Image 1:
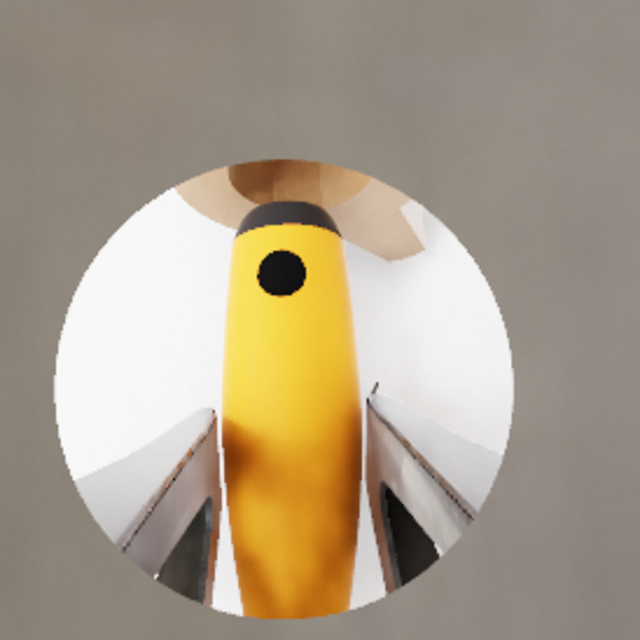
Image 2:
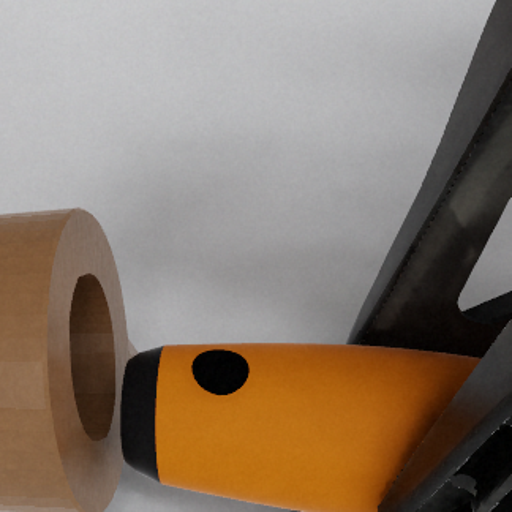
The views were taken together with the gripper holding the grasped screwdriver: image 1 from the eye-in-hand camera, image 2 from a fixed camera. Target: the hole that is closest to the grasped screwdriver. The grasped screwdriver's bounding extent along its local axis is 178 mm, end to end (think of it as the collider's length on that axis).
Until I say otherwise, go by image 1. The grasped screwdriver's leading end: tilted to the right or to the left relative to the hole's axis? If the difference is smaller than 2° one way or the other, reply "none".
none
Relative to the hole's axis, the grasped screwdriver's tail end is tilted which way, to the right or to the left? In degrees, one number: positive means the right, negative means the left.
0
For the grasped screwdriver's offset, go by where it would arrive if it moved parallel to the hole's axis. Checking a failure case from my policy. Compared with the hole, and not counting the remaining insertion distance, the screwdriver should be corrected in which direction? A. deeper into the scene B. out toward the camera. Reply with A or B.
B
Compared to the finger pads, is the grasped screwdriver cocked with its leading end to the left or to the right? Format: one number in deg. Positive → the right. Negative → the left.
0
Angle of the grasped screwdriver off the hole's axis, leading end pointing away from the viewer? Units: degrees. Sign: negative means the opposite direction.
-6
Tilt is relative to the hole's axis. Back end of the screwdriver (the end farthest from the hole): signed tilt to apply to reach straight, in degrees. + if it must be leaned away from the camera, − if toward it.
-6°
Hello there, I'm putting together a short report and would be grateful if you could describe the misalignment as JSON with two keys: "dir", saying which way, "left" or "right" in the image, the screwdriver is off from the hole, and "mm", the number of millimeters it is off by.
{"dir": "left", "mm": 3.1}
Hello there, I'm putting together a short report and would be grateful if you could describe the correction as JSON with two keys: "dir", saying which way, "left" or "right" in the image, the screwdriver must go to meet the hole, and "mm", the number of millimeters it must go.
{"dir": "right", "mm": 3.1}
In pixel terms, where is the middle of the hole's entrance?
(301,171)
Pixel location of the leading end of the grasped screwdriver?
(286,218)
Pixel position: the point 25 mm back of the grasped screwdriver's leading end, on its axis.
(289,340)
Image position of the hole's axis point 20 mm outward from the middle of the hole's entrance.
(305,267)
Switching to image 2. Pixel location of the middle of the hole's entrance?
(94,355)
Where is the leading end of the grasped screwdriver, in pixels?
(127,409)
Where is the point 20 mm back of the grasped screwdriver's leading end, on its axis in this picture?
(248,420)
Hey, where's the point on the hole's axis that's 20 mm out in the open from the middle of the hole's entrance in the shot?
(213,353)
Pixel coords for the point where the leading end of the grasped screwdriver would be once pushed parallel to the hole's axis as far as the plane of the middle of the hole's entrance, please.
(104,409)
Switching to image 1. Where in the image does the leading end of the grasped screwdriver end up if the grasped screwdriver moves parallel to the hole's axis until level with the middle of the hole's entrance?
(286,201)
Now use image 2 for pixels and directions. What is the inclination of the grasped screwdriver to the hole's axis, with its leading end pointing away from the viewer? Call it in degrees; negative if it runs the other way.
-4
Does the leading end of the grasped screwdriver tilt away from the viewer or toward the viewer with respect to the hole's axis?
toward
